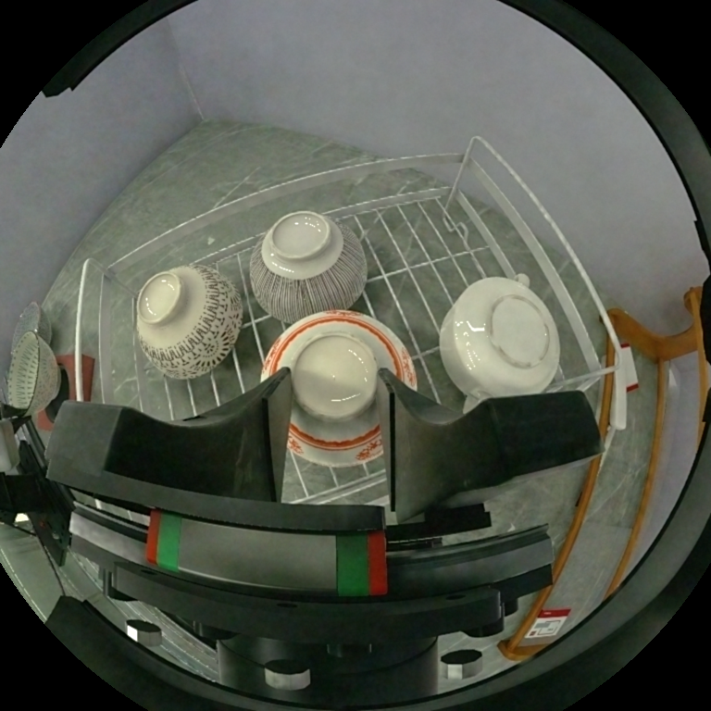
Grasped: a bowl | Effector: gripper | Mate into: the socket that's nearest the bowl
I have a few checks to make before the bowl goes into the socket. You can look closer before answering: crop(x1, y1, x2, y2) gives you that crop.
crop(0, 320, 130, 450)
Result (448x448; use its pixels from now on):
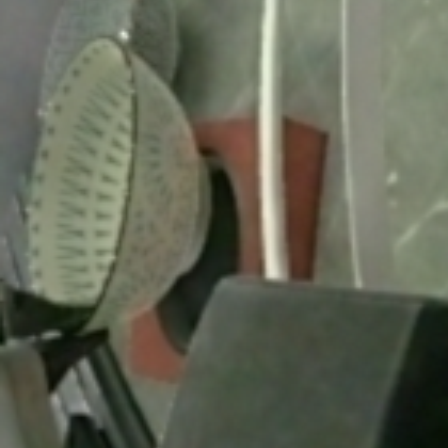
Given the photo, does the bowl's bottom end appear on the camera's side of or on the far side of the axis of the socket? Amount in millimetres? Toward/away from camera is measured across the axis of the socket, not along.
Unclear from this view: somewhere between 5.0 mm to the far side and 18.0 mm to the far side. A closer look or another angle would help.
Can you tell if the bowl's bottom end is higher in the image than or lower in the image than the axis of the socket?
Higher
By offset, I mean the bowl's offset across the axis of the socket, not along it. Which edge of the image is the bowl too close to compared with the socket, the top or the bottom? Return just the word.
top
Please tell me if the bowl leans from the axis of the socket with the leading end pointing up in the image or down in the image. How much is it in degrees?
0 deg
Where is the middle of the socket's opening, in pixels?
(193, 252)
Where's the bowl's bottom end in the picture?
(183, 212)
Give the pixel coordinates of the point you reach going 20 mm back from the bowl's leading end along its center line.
(149, 203)
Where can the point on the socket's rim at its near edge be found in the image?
(237, 263)
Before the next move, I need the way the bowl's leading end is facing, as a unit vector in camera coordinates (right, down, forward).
[-0.02, 0.24, 0.97]
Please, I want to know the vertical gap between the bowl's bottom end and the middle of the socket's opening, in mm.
1.2
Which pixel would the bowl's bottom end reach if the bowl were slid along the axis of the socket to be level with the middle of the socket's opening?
(185, 212)
